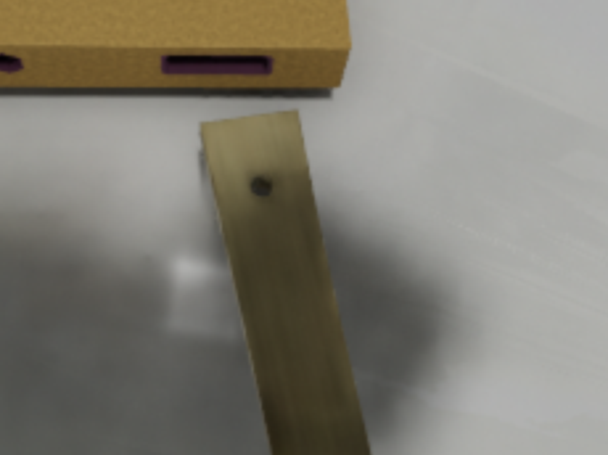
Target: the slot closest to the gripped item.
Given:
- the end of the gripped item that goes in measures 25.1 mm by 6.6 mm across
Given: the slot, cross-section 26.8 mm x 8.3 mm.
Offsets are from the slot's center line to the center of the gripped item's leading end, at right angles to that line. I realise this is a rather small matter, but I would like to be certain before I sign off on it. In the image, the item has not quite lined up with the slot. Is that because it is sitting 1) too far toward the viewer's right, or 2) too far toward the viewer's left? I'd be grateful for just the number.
1
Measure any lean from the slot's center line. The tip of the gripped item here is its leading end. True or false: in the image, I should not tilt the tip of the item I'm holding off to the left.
True
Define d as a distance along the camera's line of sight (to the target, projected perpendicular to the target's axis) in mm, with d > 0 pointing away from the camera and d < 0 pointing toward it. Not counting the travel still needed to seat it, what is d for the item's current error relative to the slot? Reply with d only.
-4
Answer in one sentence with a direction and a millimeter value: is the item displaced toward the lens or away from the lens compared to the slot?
It is displaced 4 mm toward the lens.
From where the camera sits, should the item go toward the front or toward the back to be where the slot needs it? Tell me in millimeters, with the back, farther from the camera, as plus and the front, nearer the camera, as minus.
+4 mm
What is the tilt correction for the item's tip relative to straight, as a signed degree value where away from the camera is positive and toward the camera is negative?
-4°
